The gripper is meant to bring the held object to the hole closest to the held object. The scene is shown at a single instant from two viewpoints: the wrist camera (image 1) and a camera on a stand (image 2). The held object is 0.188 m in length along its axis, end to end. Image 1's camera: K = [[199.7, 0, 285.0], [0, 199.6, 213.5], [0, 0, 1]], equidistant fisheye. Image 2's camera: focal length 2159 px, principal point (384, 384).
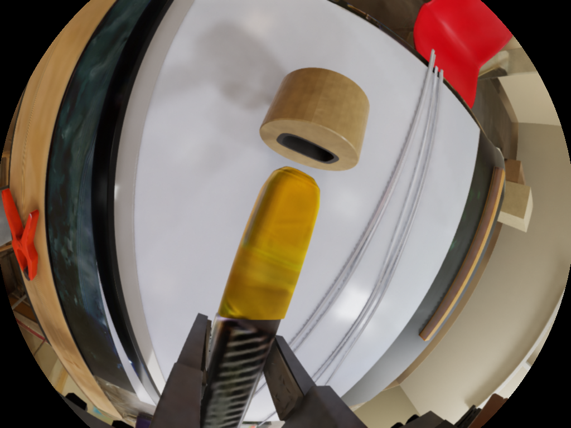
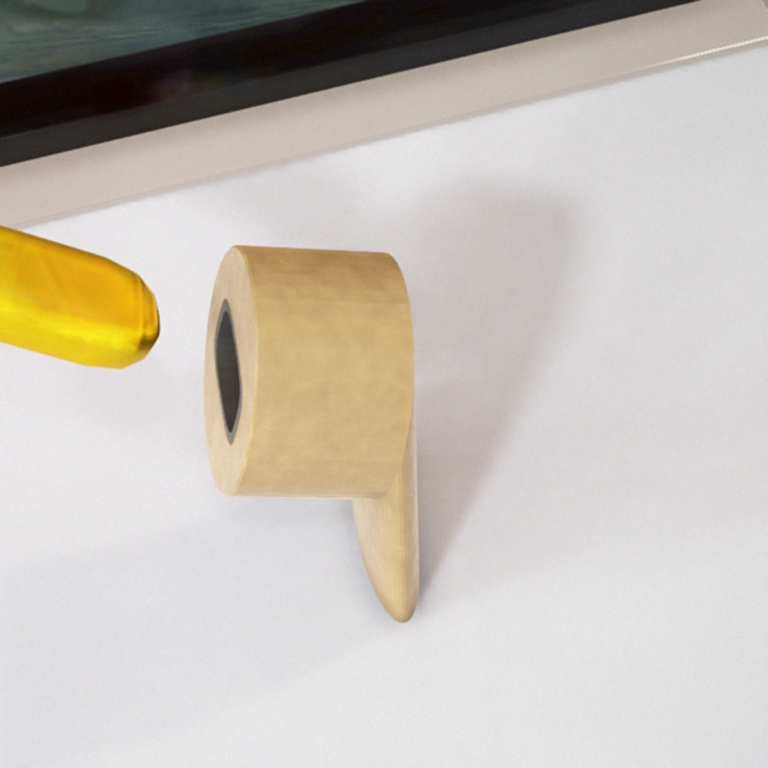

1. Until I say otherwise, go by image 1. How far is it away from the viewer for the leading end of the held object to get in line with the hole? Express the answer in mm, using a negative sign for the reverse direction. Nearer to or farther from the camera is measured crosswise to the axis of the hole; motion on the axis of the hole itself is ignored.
10.3

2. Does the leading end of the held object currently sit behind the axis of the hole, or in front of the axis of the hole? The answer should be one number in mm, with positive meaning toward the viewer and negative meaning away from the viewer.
10.3

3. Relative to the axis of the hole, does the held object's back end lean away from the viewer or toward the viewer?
toward

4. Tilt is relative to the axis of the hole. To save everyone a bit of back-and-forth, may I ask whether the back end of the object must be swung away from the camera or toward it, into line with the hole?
Away

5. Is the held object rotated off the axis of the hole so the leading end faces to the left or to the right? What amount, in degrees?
0°
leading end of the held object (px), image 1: (299, 172)
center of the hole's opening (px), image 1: (307, 149)
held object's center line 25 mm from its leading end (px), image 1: (284, 218)
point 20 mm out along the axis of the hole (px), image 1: (297, 181)
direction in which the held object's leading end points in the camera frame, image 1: [0.29, -0.90, 0.33]
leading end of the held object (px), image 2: (156, 328)
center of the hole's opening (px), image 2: (227, 370)
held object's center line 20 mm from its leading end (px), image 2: (74, 305)
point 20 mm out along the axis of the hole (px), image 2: (143, 367)
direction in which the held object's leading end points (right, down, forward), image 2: [0.88, 0.25, 0.40]
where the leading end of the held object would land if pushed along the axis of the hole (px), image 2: (233, 331)
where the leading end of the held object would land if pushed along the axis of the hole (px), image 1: (309, 141)

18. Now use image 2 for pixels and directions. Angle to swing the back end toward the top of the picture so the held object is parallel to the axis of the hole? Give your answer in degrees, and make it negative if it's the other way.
-13

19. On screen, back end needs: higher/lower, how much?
Lower, 13°

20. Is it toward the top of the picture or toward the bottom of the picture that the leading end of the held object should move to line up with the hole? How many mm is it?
9.2 mm down

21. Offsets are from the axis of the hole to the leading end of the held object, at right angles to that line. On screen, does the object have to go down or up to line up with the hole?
Down
